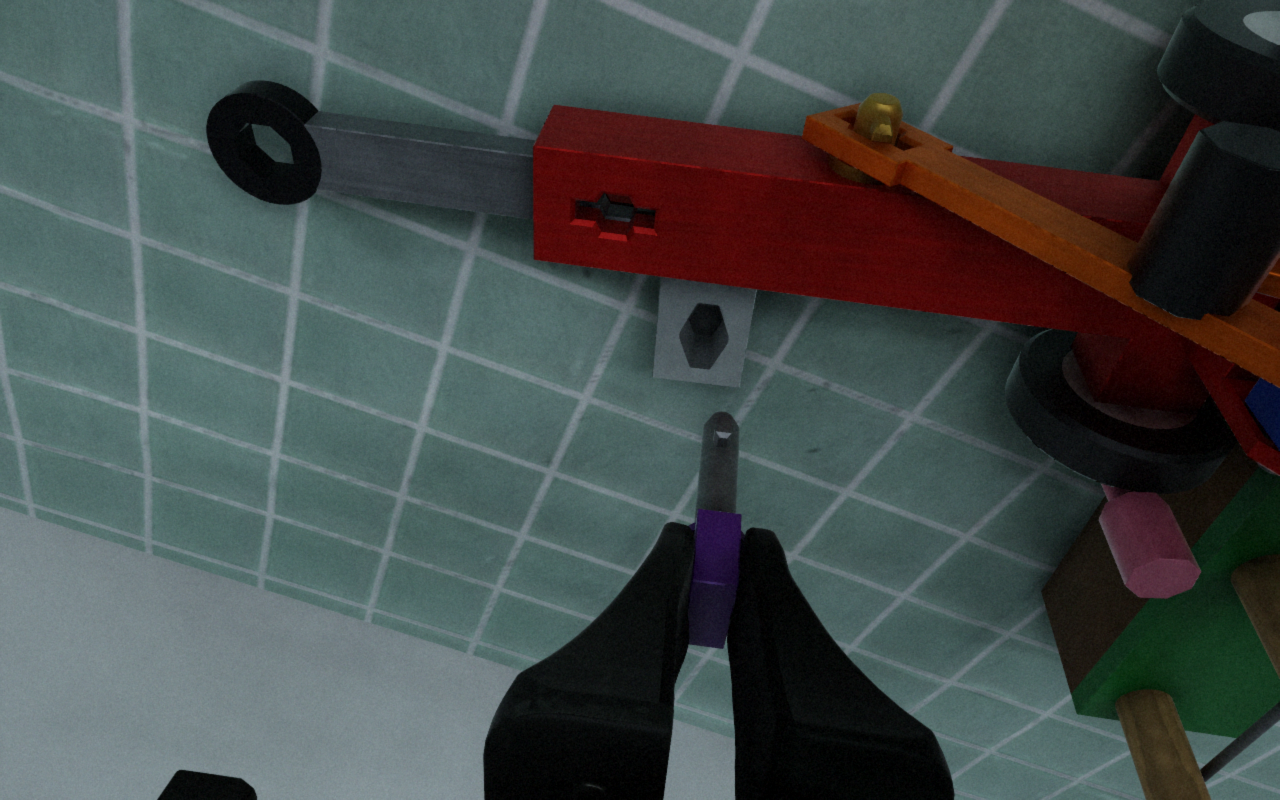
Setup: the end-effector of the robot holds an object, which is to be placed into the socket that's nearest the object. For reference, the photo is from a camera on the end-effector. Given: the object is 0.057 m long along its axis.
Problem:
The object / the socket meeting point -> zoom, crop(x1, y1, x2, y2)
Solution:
crop(430, 190, 920, 680)
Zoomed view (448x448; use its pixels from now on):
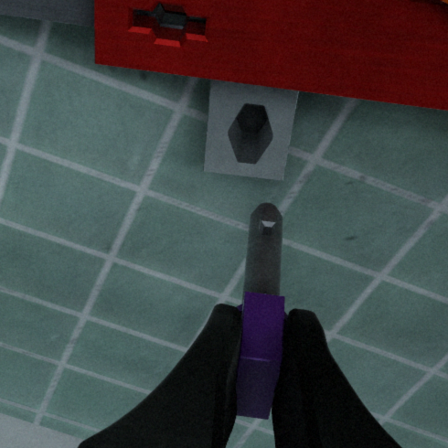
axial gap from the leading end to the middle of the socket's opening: 17.0 mm
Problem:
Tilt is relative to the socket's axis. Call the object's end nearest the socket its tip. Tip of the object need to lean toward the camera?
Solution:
No
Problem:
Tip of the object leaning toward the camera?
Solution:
Yes
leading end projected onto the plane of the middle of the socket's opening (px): (269, 166)
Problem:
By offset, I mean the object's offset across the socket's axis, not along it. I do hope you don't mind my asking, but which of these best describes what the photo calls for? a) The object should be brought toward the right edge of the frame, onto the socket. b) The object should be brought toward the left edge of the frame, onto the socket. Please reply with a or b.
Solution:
b
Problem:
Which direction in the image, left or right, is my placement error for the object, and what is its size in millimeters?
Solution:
Right, 6.2 mm
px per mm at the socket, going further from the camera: 2.9
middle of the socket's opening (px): (250, 134)
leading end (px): (267, 206)
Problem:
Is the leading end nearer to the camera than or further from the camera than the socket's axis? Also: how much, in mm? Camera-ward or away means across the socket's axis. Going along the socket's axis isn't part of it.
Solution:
11.0 mm further
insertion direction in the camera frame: [0.12, -0.66, 0.75]
